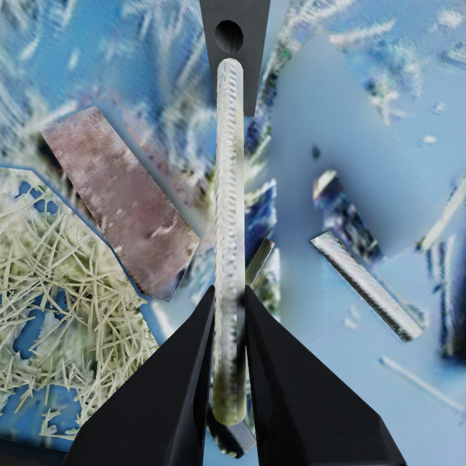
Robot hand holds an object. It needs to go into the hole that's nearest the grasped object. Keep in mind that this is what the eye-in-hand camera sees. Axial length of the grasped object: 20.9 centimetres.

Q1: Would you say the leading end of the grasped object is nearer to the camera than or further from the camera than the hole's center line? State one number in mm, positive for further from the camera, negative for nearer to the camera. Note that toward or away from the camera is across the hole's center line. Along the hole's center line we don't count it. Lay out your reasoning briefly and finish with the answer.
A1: Leading end at (230,72), hole at (229,38)
Gap along the axis ≈ 15.3 mm
Pushed straight in, it lands at (232,51)
Its miss has a component of 11.9 px further from the camera
Scale that way ≈ 1.58 px/mm
Offset = 11.9 / 1.58 = 7.5 mm
Answer: 7.5

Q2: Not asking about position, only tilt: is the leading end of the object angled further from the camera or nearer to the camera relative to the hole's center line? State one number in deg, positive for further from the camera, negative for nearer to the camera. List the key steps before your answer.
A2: Leading end at (230,72)
50 mm back along its center line: (229,137)
If it were straight, that would be at (221,142)
The difference has a component of 4.8 px nearer to the camera
At about 0.81 px/mm, that's 4.8 / 0.81 = 5.9 mm
Its rear end leans asin(5.9 / 50) = 7° that way, so its leading end points further from the camera
Answer: 7

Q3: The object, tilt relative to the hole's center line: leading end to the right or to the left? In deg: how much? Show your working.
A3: Leading end at (230,72)
50 mm back along its center line: (229,137)
If it were straight, that would be at (221,142)
The difference has a component of 7.2 px to the right
At about 1.49 px/mm, that's 7.2 / 1.49 = 4.8 mm
Its rear end leans asin(4.8 / 50) = 6° that way, so its leading end points to the left
Answer: 6 degrees left

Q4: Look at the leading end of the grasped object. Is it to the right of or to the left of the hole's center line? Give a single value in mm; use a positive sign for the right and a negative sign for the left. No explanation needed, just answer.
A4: 3.5

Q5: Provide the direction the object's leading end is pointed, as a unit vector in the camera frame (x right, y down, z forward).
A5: [0.00, -0.99, 0.14]
